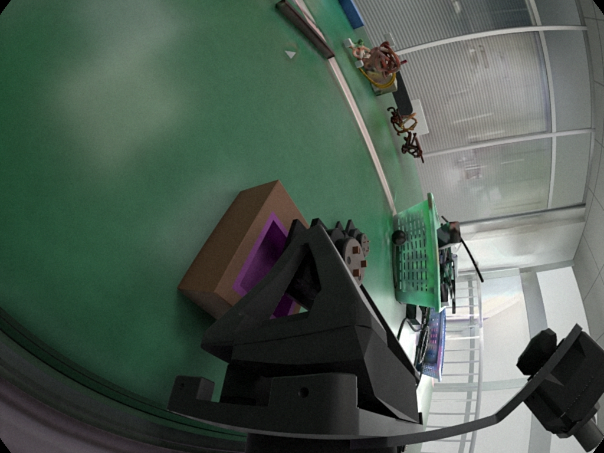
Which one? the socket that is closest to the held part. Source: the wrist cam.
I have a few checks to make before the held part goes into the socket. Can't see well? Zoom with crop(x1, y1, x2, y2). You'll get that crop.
crop(220, 180, 400, 360)
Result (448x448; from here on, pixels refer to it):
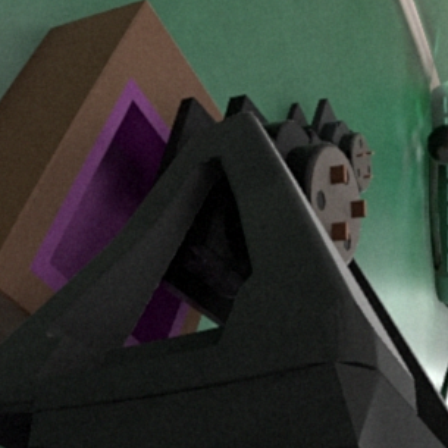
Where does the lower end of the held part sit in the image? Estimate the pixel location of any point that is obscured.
(204, 218)
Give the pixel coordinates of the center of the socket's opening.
(145, 231)
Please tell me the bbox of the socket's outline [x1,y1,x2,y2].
[48, 99, 215, 359]
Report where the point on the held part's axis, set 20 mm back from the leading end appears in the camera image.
(275, 212)
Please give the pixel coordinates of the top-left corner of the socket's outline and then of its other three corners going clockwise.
(132, 99), (215, 208), (160, 359), (48, 262)
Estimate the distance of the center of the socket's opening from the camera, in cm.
15.2 cm
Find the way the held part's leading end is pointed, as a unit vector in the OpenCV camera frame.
[-0.80, 0.16, 0.57]
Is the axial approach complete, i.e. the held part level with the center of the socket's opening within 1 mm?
No
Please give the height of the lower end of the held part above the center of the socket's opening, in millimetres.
9.4 mm
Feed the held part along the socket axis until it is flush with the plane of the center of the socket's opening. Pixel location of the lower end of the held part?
(173, 220)
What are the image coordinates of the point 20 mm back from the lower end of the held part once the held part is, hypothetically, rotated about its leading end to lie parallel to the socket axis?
(277, 215)
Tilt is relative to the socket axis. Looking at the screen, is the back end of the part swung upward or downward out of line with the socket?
upward
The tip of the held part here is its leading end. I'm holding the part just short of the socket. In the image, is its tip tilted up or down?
Down
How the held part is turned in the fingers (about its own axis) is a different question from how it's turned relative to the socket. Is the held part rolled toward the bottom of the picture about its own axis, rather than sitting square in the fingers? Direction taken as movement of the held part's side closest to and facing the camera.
Yes
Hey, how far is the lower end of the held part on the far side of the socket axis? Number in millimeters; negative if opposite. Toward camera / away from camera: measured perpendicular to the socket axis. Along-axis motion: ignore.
11.4
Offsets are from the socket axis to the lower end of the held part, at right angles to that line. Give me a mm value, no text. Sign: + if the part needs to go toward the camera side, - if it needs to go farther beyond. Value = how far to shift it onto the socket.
11.4
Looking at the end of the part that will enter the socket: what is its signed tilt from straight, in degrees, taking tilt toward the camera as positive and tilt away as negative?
-3°
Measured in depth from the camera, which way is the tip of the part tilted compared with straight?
Away from the camera
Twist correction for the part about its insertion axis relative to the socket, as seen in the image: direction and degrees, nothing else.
clockwise 6°
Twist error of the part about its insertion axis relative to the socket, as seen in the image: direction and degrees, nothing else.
counterclockwise 6°
